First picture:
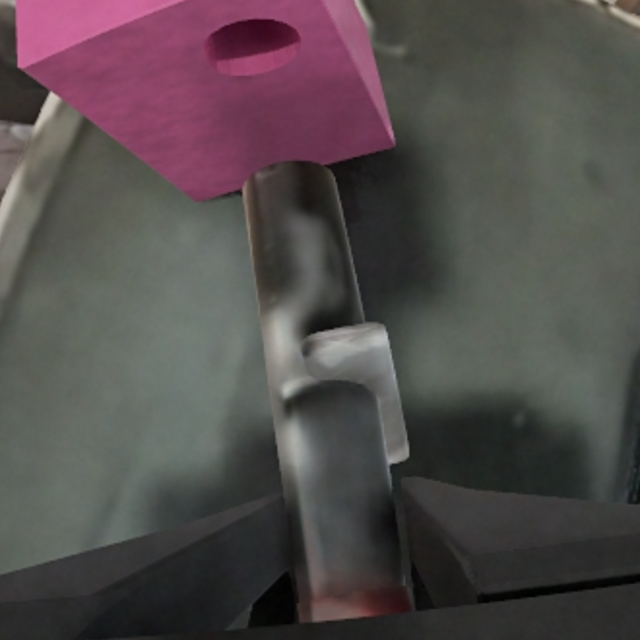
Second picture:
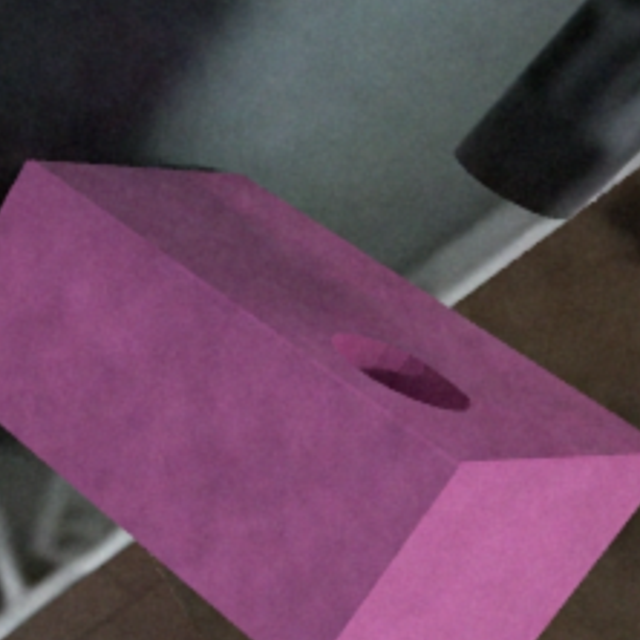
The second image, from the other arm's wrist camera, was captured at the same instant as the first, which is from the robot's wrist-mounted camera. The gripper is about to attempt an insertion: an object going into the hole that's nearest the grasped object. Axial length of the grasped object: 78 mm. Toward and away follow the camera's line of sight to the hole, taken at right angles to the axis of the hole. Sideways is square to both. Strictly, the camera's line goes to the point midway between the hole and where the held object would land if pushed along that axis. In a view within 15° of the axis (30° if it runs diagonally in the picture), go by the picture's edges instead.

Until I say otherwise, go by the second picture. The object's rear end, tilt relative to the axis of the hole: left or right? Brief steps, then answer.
Leading end at (512, 183)
20 mm back along its center line: (623, 62)
If it were straight, that would be at (602, 48)
The difference has a component of 26.2 px right
At about 9.09 px/mm, that's 26.2 / 9.09 = 2.9 mm
Its rear end leans asin(2.9 / 20) = 8° that way, so its leading end points left
Answer: right
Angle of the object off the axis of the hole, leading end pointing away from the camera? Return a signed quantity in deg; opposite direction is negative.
+6
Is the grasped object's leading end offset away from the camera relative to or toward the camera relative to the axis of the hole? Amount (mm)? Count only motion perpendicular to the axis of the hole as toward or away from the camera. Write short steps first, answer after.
The second picture: leading end at (512, 183), hole at (400, 371)
The first picture: leading end at (288, 185), hole at (251, 48)
Let g be the gap along the axis, d the offset away from the second picture's camera, and s the offset to the right in the second picture
s ≈ -1.6 mm
In the second picture it looks 28.1 mm out along the axis: 0.96 g + 0.29 d = 28.1
In the first picture it looks 2.1 mm across the axis (right is positive): -0.76 d - 0.65 s = 2.1
Solving: g = 29.7 mm, d = -1.4 mm
Answer: toward, 1.4 mm
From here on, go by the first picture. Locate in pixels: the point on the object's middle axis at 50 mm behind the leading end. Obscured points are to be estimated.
(333, 464)
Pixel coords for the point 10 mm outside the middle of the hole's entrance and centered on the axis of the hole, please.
(259, 91)
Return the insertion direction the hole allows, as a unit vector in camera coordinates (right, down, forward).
[-0.15, -0.99, 0.06]
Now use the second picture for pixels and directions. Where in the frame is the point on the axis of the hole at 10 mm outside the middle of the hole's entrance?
(441, 311)
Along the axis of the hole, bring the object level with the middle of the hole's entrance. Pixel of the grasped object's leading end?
(387, 367)
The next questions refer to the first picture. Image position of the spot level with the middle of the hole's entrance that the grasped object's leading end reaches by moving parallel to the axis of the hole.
(262, 47)
